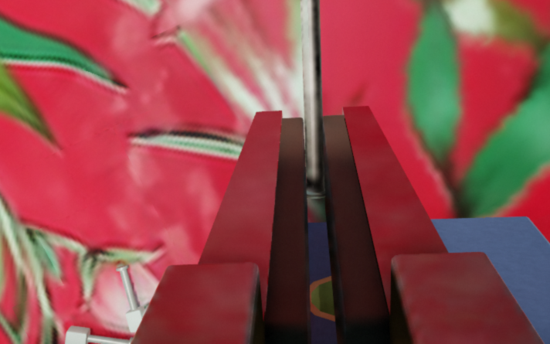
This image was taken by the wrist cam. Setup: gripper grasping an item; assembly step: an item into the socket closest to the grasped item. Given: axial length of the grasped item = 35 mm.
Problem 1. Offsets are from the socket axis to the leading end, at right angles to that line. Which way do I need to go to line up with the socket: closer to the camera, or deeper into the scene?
Deeper into the scene.
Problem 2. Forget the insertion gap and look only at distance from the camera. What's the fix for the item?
Move it away from the camera.
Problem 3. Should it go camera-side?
No.
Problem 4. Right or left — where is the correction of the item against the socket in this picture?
Right
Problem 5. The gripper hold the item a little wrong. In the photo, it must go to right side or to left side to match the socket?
Right side
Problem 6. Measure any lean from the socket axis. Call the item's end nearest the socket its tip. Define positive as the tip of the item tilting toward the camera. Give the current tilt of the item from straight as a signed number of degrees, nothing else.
7
